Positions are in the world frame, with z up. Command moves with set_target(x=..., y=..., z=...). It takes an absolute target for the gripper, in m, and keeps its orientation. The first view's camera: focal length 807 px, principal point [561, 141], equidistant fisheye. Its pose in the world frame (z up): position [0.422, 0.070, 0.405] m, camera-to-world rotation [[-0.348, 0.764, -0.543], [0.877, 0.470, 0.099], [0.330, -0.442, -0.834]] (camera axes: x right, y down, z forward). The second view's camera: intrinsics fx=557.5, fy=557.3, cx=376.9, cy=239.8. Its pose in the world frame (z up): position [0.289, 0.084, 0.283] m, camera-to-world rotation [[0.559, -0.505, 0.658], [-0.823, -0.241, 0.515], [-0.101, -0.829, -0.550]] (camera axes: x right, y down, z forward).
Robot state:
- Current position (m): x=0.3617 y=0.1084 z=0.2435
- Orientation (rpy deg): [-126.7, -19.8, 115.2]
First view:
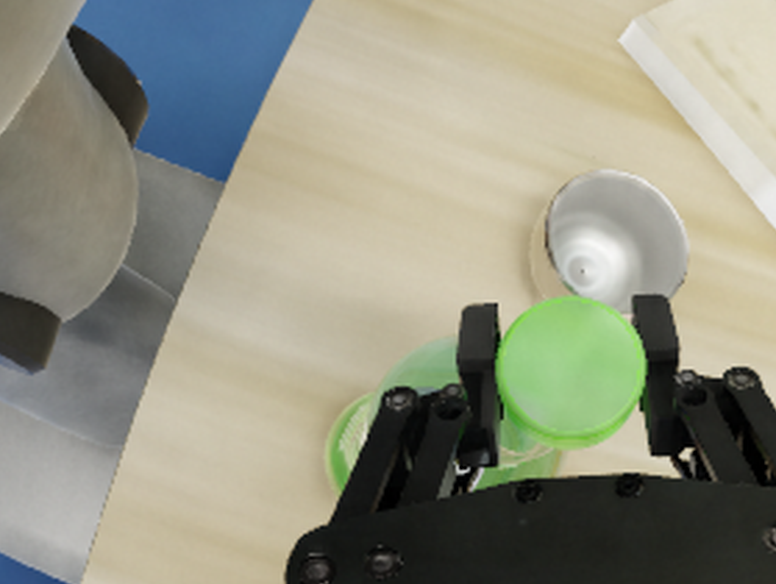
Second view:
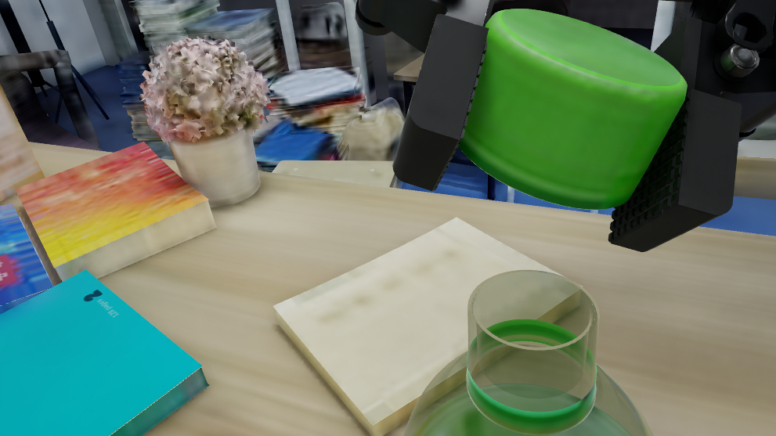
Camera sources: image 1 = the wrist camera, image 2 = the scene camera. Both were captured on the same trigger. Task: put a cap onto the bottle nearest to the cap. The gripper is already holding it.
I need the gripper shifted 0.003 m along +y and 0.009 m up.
set_target(x=0.3617, y=0.1114, z=0.2525)
